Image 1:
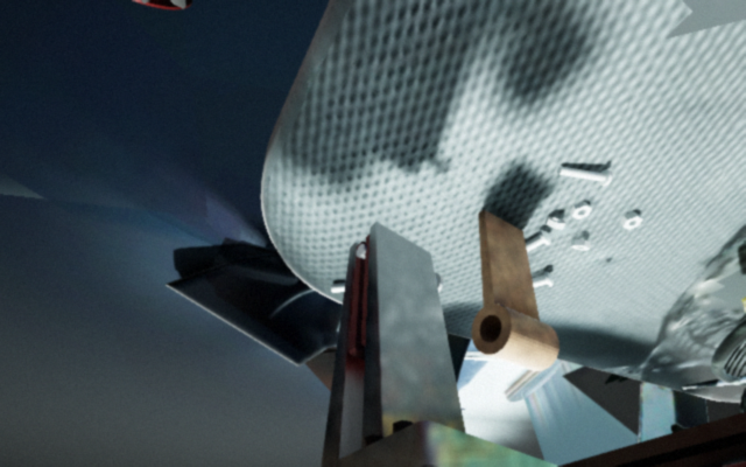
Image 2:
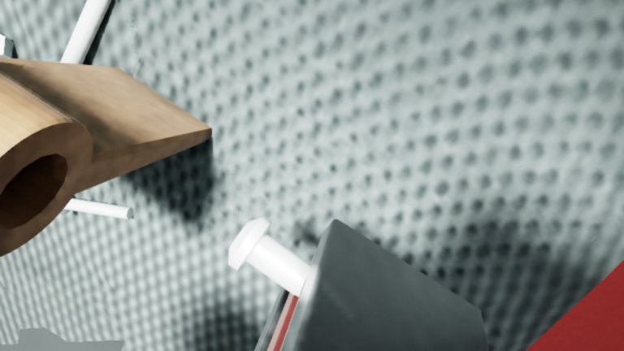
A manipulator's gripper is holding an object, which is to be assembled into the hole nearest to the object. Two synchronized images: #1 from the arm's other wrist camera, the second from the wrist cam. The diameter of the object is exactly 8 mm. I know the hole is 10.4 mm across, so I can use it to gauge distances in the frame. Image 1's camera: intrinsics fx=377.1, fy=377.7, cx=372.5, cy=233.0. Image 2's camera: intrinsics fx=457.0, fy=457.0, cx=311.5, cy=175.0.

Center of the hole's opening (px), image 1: (490, 328)
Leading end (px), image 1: (438, 285)
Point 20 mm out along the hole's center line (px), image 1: (449, 313)
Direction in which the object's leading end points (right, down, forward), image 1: [0.80, 0.39, 0.46]
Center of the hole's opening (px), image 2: (32, 191)
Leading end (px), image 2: (239, 235)
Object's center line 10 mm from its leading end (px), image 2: (299, 278)
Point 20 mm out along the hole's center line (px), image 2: (177, 286)
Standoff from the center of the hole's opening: 22 mm
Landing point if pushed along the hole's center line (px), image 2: (106, 149)
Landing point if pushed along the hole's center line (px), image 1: (480, 302)
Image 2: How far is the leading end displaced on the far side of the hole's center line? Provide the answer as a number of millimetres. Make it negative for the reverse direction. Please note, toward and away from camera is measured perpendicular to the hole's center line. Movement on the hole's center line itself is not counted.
8
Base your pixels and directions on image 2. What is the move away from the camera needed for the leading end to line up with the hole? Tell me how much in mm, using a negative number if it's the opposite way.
-8
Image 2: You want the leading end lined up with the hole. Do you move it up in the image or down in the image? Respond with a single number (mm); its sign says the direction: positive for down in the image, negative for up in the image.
9
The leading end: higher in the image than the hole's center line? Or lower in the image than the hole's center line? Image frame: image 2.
Higher
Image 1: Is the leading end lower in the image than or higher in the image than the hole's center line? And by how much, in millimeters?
Higher, 8 mm
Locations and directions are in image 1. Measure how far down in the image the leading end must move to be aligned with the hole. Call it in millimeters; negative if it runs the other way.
8
